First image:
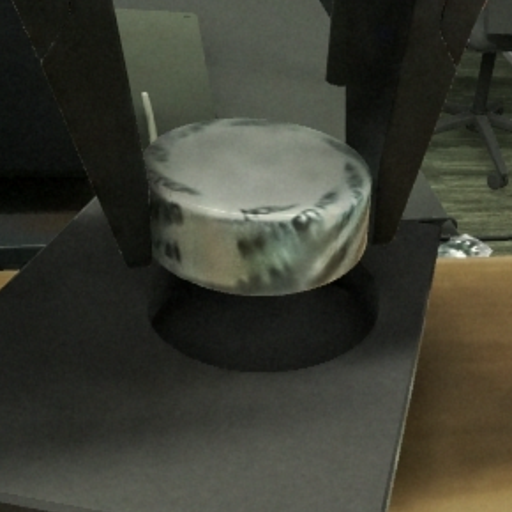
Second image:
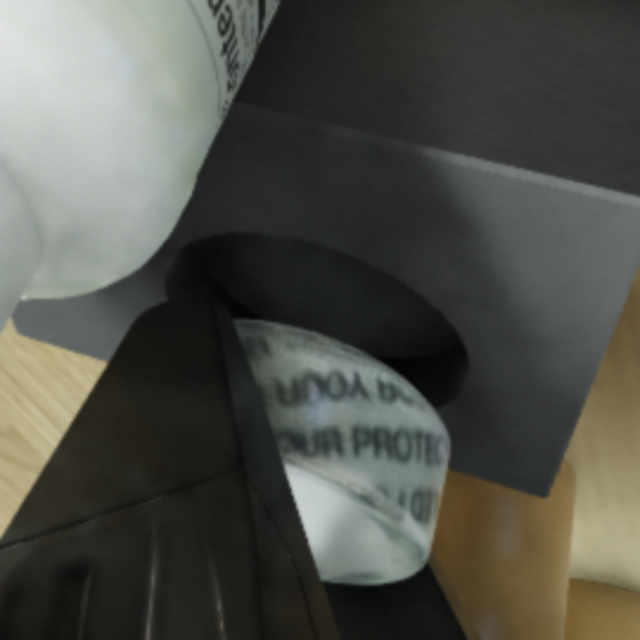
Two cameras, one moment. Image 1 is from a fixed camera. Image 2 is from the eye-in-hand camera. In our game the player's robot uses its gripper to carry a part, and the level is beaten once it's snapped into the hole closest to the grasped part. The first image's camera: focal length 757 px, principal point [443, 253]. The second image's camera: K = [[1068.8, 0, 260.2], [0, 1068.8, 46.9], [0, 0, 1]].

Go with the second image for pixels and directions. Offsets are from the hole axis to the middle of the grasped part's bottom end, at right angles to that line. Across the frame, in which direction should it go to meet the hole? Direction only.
left
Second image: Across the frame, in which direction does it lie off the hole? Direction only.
right
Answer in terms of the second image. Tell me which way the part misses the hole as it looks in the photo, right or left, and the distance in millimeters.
Right, 1.2 millimeters
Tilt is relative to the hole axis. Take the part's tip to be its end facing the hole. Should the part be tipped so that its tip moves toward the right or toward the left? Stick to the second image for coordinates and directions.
Its tip should move toward the right.
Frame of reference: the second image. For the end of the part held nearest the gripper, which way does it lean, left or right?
right
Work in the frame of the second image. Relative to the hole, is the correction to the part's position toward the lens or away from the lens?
Away from the lens
